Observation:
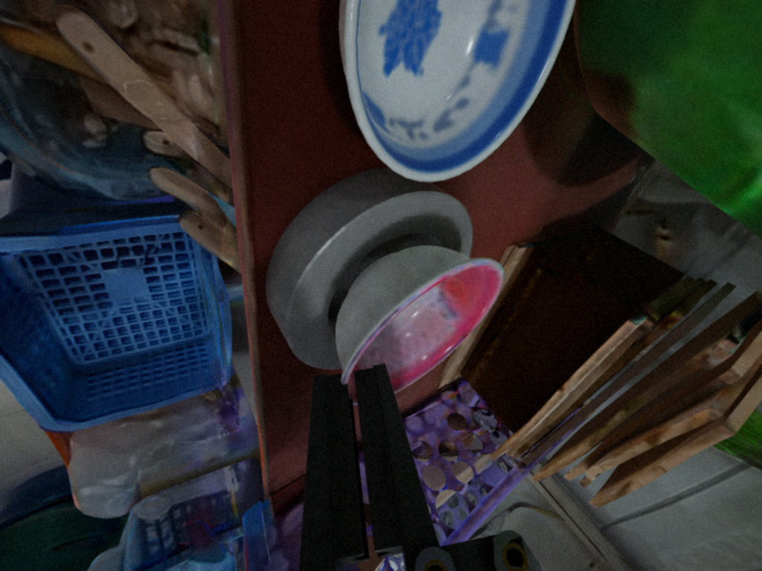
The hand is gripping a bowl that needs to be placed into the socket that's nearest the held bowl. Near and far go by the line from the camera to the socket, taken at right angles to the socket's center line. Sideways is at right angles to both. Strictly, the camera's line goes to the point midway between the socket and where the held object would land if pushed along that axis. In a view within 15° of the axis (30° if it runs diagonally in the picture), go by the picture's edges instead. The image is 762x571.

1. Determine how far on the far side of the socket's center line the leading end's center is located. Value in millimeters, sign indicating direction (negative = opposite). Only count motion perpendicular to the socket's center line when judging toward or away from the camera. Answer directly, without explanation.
-15

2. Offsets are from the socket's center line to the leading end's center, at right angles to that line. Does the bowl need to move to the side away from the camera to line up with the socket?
Yes

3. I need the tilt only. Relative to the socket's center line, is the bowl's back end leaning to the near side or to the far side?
Far side

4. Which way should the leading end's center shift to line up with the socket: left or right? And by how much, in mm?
1 mm right
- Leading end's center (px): (382, 286)
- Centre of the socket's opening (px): (391, 293)
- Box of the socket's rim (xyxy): [327, 232, 445, 344]
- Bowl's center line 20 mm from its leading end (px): (407, 314)
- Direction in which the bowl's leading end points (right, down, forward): [-0.57, -0.65, 0.50]
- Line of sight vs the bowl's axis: 60°
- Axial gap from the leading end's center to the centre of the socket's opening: 3 mm
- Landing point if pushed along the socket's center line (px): (379, 282)
